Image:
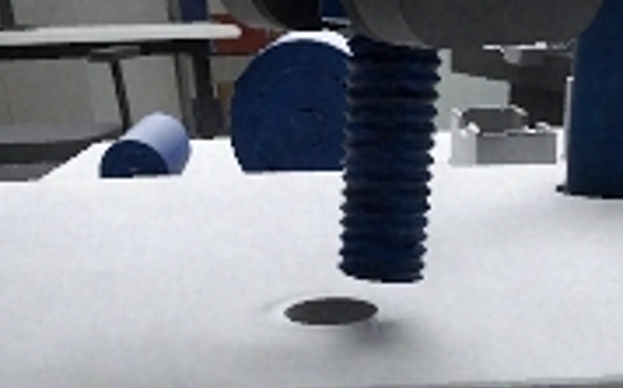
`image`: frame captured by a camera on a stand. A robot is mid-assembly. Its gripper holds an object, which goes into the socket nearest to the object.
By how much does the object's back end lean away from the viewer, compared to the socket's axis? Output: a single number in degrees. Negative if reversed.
+3
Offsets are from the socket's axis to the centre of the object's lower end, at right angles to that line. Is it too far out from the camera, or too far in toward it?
Too far in toward the camera, 3.3 mm.
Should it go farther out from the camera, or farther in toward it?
Farther out from the camera, 3.3 mm.
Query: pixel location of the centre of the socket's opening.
(330, 310)
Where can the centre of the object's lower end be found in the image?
(380, 274)
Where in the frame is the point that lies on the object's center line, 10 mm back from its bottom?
(388, 157)
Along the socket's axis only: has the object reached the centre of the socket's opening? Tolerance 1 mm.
No
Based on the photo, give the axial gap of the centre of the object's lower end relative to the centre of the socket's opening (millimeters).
4.1
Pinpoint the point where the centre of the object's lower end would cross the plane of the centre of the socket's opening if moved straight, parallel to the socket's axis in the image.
(382, 318)
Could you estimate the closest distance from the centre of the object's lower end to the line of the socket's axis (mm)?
6.0
